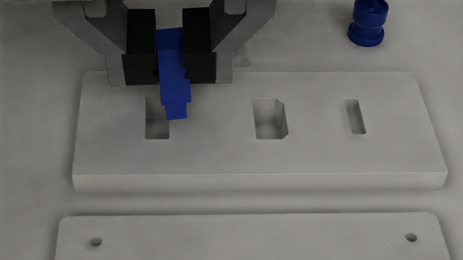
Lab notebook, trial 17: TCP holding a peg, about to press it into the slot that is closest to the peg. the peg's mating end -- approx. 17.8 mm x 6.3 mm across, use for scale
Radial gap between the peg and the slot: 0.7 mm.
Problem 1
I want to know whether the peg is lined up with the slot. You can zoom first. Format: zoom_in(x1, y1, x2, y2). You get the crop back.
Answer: zoom_in(70, 0, 240, 170)
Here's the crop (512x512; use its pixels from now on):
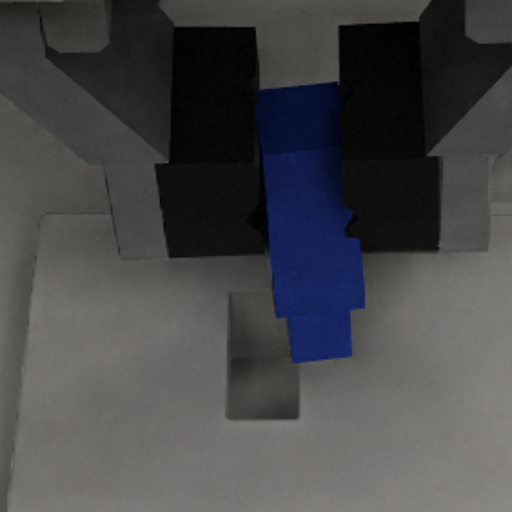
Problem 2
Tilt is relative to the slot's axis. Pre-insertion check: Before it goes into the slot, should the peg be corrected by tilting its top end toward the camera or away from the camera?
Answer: Its top end should be tilted 6° away from the camera.
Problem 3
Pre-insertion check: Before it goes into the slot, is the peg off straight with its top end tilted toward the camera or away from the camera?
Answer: Its top end is tilted 6° toward the camera.
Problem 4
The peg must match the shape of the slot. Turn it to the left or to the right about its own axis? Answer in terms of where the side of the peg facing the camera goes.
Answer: left
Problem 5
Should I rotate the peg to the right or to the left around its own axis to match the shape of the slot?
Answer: left
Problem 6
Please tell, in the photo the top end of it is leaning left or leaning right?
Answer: left
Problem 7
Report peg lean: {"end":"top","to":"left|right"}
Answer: {"end":"top","to":"left"}
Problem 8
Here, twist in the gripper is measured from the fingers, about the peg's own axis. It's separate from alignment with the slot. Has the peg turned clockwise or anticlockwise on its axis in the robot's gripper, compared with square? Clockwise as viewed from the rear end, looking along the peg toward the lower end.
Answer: anticlockwise
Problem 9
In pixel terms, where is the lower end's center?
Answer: (312, 298)
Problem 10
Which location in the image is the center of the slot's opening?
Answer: (263, 352)
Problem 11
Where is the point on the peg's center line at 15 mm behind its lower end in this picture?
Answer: (305, 198)
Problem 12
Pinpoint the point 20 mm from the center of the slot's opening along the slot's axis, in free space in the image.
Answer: (260, 210)
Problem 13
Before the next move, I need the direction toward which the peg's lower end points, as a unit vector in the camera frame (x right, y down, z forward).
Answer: [-0.01, 0.65, 0.76]
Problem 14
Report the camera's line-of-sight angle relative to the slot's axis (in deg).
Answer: 47°
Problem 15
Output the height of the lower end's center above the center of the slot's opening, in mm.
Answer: 8 mm
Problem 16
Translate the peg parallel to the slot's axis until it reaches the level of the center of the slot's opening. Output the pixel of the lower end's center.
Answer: (311, 349)
